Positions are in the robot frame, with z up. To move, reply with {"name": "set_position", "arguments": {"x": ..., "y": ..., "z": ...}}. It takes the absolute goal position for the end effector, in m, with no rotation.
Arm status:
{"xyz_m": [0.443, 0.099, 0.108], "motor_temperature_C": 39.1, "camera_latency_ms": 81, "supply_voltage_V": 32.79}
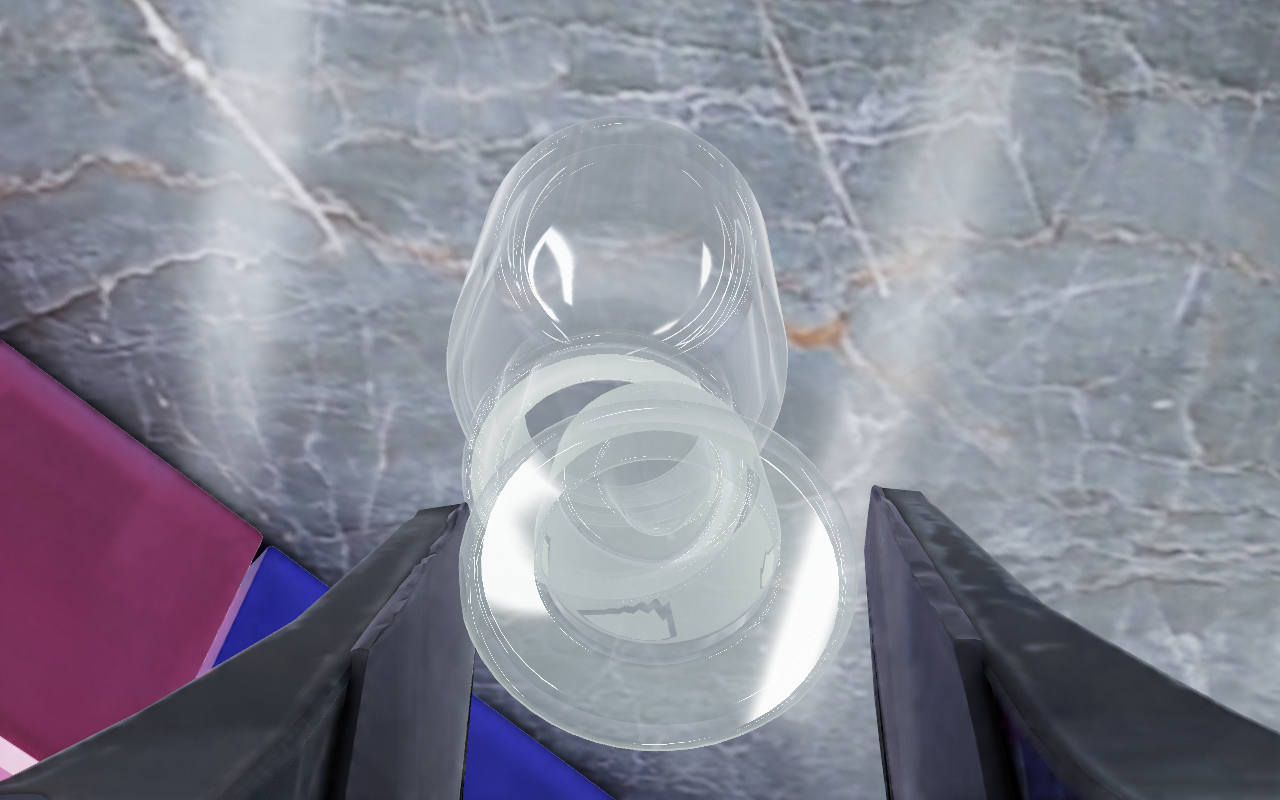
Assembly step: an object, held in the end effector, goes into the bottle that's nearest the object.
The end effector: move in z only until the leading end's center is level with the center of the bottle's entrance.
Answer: {"name": "set_position", "arguments": {"x": 0.443, "y": 0.099, "z": 0.100}}
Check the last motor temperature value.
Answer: 39.1 C
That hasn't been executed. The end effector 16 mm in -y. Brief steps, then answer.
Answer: Now at [0.443, 0.099, 0.108]
Move by [0.000, -0.016, 0.000]
x: 0.443 + 0.000 = 0.443
y: 0.099 - 0.016 = 0.083
z: 0.108 + 0.000 = 0.108
Answer: {"name": "set_position", "arguments": {"x": 0.443, "y": 0.083, "z": 0.108}}
